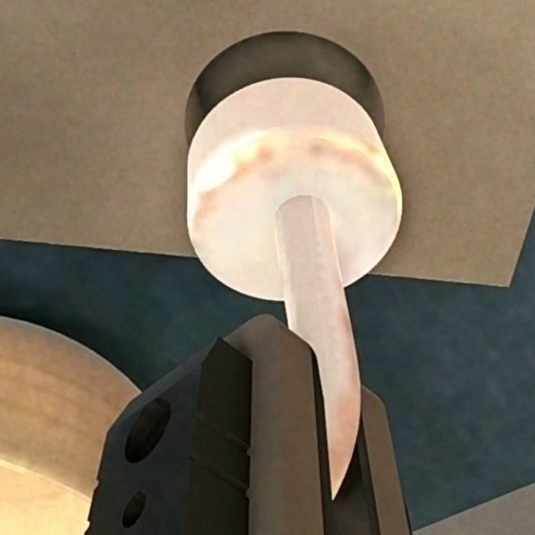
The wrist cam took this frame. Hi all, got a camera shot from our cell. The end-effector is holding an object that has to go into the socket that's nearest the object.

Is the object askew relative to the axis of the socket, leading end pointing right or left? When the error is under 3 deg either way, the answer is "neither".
Left
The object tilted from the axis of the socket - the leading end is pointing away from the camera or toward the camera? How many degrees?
Toward, 4.9 deg
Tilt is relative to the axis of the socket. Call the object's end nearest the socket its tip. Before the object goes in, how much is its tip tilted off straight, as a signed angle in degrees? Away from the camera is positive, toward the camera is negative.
-4.9°
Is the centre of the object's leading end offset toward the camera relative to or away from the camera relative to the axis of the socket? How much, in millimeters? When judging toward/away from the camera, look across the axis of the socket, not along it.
Away, 4.7 mm
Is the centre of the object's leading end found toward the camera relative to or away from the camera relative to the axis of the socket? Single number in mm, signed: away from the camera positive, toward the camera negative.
4.7
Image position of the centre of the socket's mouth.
[284, 126]
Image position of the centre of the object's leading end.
[284, 158]
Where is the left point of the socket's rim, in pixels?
[184, 132]
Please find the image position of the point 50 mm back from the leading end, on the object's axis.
[336, 429]
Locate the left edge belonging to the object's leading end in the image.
[189, 168]
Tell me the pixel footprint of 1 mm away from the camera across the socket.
5.5
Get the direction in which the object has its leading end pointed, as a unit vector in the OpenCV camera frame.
[-0.10, -0.48, 0.87]
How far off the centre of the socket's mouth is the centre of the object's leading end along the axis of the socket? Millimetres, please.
2.4 mm
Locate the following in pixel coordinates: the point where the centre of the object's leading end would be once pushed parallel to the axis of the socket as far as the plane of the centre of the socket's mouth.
[283, 151]
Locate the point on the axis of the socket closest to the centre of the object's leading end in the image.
[285, 132]
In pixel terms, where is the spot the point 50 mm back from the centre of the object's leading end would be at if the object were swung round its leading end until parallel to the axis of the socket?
[299, 402]
